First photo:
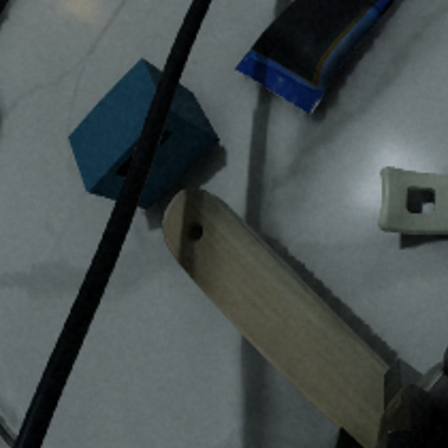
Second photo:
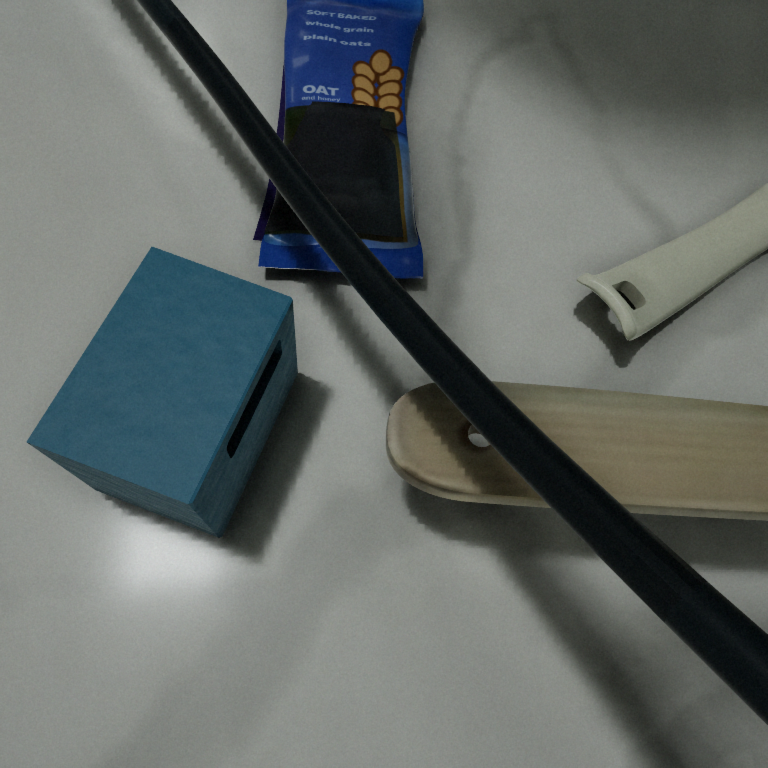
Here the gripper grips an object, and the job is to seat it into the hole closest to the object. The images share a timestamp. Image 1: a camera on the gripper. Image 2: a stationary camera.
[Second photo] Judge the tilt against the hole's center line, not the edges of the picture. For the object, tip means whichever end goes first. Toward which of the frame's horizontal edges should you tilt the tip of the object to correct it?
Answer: Toward the top edge
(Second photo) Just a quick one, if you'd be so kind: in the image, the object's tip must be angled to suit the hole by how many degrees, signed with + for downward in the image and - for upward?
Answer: -15°
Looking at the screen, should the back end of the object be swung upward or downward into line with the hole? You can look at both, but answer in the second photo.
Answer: downward
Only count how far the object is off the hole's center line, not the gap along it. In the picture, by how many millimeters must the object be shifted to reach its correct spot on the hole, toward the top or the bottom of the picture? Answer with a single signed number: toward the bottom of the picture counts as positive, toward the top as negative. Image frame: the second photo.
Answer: +3.0 mm
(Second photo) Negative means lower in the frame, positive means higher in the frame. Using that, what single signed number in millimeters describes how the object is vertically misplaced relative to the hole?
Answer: +3.0 mm
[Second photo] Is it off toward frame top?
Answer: Yes
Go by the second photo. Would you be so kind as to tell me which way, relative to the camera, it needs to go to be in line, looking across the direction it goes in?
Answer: Toward the camera
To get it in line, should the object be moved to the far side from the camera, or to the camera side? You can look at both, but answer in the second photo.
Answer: To the camera side, 2.0 mm.
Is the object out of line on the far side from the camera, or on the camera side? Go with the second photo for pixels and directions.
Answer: On the far side from the camera, 2.0 mm.
